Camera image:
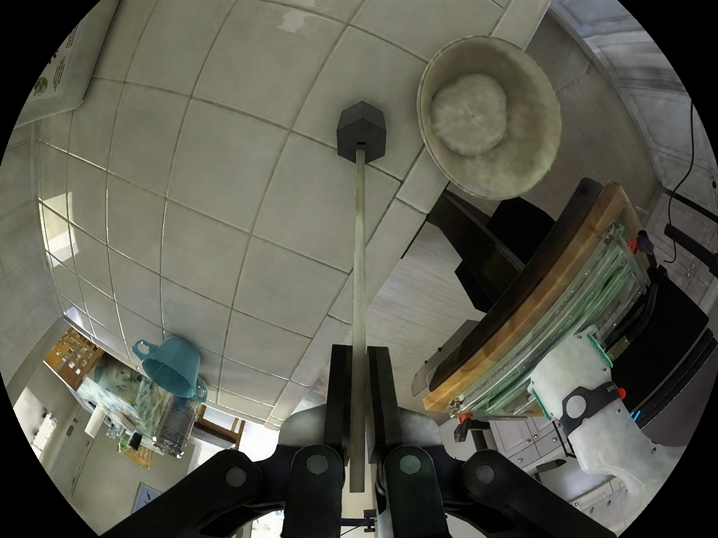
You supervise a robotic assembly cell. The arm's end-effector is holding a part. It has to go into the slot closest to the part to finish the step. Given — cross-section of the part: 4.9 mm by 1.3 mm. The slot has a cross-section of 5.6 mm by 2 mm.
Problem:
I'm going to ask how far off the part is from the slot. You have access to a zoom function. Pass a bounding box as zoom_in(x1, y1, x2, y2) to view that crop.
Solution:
zoom_in(320, 110, 420, 210)
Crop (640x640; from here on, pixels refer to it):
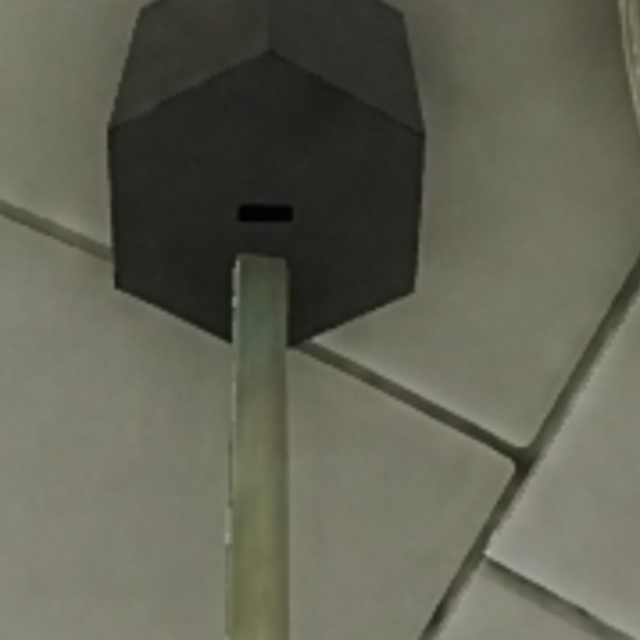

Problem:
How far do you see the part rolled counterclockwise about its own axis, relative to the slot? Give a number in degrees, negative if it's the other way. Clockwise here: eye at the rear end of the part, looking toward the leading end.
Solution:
-7.9

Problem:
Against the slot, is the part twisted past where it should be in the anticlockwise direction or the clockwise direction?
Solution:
clockwise

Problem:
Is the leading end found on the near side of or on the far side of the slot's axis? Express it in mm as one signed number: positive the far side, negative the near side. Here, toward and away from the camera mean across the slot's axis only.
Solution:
2.3

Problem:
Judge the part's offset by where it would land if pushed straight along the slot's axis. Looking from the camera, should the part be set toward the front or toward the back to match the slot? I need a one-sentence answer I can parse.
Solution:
It should be set toward the front.

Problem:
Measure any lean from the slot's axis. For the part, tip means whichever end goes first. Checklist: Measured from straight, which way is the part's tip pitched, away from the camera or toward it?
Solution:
The tip is pitched 5.9° toward the camera.

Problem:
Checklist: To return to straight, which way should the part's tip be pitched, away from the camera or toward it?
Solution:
The tip should be pitched 5.9° away from the camera.
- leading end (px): (261, 261)
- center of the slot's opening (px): (265, 213)
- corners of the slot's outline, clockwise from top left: (237, 204), (293, 205), (293, 222), (237, 222)
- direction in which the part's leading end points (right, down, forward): [0.01, -0.86, 0.52]
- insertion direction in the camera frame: [0.02, -0.80, 0.60]
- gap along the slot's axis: 6.5 mm
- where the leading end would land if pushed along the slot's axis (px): (262, 233)
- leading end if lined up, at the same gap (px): (264, 241)
